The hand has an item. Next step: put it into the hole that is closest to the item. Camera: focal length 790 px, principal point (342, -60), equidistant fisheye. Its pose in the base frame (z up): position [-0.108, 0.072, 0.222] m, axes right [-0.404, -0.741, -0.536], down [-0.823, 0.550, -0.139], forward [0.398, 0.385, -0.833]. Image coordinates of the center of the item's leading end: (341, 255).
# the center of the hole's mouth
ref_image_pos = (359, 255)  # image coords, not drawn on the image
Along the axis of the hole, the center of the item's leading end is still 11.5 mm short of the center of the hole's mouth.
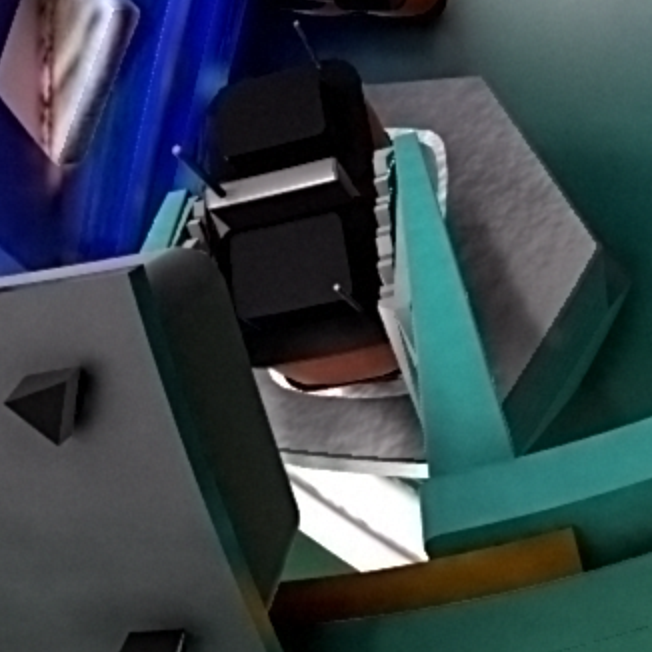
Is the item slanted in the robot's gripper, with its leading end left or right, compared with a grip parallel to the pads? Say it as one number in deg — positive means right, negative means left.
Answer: 1

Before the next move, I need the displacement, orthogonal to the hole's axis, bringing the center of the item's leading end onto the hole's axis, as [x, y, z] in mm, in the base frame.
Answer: [3.5, -0.8, -2.0]

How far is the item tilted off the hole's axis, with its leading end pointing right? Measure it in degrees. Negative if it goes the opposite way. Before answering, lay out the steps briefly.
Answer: Leading end at (341, 255)
50 mm back along its center line: (250, 152)
If it were straight, that would be at (234, 138)
The difference has a component of 16.8 px right
At about 6.32 px/mm, that's 16.8 / 6.32 = 2.7 mm
Its back end leans asin(2.7 / 50) = 3° that way, so its leading end points left
Answer: -3

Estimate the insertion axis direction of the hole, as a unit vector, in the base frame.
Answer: [-0.39, 0.39, -0.83]

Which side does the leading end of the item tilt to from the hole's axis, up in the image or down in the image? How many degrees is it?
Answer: 3° up

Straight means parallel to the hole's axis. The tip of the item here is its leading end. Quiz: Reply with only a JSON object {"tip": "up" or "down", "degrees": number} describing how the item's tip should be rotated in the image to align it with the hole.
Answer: {"tip": "down", "degrees": 3}

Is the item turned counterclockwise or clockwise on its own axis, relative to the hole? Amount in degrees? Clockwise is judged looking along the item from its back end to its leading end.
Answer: 15° counterclockwise

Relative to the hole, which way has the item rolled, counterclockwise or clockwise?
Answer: counterclockwise

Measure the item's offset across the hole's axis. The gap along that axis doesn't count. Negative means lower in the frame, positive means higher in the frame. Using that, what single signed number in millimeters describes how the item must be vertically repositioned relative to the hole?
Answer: +4.1 mm

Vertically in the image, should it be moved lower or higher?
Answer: Higher

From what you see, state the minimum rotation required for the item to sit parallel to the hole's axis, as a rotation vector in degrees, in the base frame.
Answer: [-2, 3, 2]

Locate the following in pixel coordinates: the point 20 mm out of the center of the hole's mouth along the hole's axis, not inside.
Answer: (328, 220)

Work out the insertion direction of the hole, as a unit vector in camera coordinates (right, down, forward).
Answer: [0.31, 0.66, 0.69]

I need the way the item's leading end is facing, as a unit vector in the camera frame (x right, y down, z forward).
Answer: [0.26, 0.63, 0.73]

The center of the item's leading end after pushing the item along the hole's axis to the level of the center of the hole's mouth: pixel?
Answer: (358, 273)

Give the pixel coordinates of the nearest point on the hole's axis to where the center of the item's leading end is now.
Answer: (342, 236)
